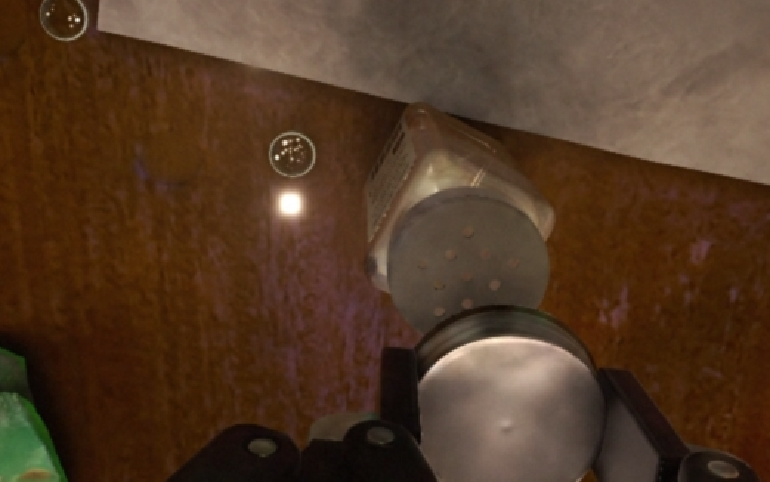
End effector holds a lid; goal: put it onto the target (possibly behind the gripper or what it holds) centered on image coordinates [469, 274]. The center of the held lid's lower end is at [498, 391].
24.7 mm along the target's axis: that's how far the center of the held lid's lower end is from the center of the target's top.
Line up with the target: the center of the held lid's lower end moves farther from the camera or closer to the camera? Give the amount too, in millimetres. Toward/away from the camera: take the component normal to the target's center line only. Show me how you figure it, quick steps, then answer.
Leading end at [498, 391], target at [469, 274]
Gap along the axis ≈ 24.7 mm
Pushed straight on, it lands at [481, 339]
Its miss has a component of 65.8 px farther from the camera
Scale that way ≈ 3.66 px/mm
Offset = 65.8 / 3.66 = 18.0 mm
Final answer: closer, 18.0 mm

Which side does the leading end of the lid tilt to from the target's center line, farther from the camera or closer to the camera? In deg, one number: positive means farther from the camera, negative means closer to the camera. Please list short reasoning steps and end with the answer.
Leading end at [498, 391]
10 mm back along its center line: [504, 418]
If it were straight, that would be at [506, 417]
The difference has a component of 0.8 px farther from the camera
At about 4.19 px/mm, that's 0.8 / 4.19 = 0.2 mm
Its rear end leans asin(0.2 / 10) = 1° that way, so its leading end points closer to the camera
Final answer: -1

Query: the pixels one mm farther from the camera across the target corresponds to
3.7

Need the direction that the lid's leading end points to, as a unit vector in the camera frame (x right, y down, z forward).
[0.03, -0.30, 0.95]
